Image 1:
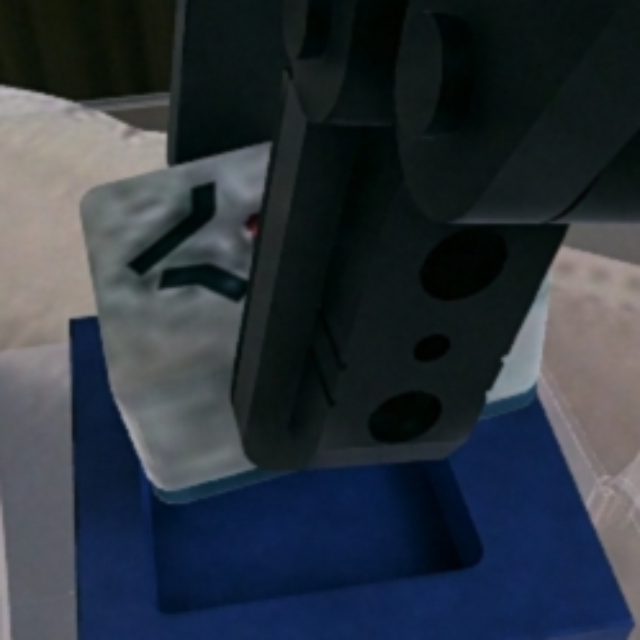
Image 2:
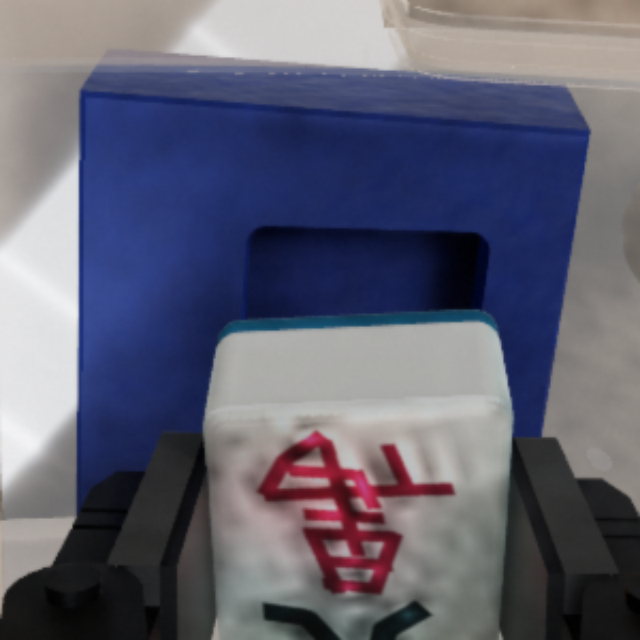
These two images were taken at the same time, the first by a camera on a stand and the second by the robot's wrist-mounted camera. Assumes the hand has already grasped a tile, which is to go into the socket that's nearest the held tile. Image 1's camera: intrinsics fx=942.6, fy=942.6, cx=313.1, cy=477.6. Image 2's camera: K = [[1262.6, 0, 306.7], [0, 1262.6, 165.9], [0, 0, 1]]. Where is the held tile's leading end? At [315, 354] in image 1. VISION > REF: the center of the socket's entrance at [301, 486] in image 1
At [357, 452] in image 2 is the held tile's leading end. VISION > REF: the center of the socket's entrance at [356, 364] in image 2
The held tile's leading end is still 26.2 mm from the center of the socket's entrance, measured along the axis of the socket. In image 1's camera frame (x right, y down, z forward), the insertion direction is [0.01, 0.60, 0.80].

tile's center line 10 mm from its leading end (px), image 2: [357, 506]
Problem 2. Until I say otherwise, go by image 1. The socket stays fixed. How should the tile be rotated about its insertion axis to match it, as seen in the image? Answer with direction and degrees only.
clockwise 5.3 degrees
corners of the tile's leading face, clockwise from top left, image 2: [216, 306], [497, 306], [483, 583], [234, 581]
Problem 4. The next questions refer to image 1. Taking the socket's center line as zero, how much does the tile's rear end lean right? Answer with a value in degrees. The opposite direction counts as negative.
-5.7
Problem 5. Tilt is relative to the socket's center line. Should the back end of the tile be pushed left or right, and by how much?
Right, 5.7°
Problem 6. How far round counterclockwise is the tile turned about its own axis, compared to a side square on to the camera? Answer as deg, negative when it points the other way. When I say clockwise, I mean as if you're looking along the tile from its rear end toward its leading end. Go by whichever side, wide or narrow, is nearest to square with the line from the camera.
8.9
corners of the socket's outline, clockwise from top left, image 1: [134, 416], [425, 378], [487, 565], [150, 617]
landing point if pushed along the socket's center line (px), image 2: [356, 351]
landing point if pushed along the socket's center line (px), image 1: [316, 483]
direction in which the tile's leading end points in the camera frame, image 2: [0.03, -0.45, 0.89]
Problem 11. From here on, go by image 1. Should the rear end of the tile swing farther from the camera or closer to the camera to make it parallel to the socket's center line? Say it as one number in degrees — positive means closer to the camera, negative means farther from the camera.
-1.2
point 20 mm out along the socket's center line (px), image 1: [298, 392]
